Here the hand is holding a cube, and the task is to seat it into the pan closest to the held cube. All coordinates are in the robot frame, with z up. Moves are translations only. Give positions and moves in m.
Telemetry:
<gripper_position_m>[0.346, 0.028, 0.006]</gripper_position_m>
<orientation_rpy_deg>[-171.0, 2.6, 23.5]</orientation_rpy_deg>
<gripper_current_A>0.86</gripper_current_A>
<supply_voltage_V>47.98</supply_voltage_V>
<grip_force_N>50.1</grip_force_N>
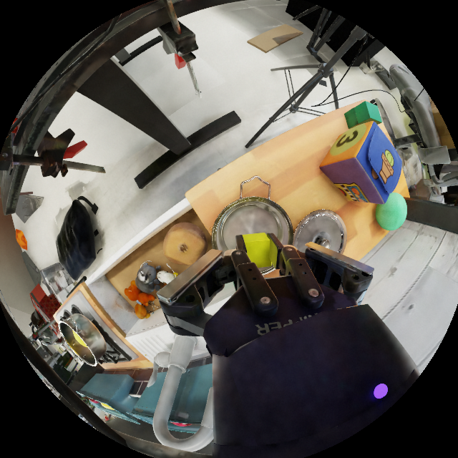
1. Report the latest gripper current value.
0.86 A

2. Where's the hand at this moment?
[0.346, 0.028, 0.006]
